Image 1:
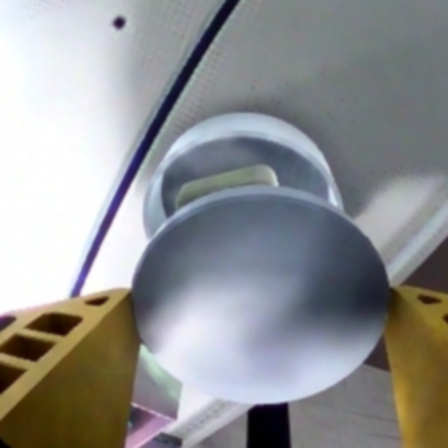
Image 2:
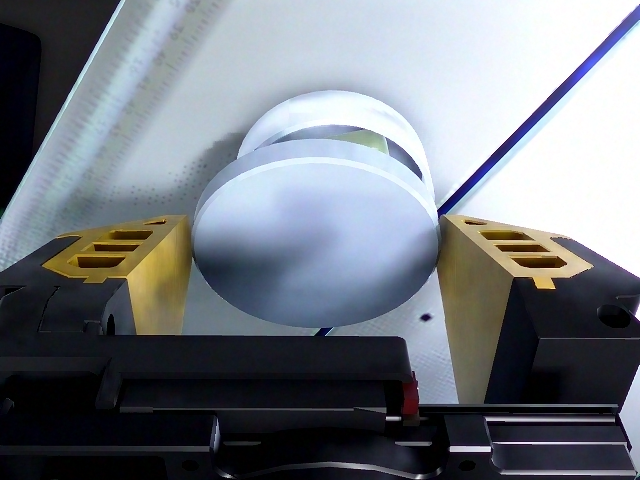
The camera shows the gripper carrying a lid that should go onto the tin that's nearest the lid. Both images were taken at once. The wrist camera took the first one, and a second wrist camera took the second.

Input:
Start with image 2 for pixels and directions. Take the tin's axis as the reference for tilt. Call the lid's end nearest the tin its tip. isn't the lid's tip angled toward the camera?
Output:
yes
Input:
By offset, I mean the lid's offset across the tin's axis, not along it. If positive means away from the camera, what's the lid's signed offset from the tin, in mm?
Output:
-9.2 mm
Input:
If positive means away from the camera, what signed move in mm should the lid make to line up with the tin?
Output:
+9.2 mm
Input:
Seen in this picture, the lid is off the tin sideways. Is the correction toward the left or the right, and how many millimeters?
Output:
Toward the right, 5.1 mm
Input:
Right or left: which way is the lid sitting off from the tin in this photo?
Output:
left
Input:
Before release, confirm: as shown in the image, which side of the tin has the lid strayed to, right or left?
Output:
Left
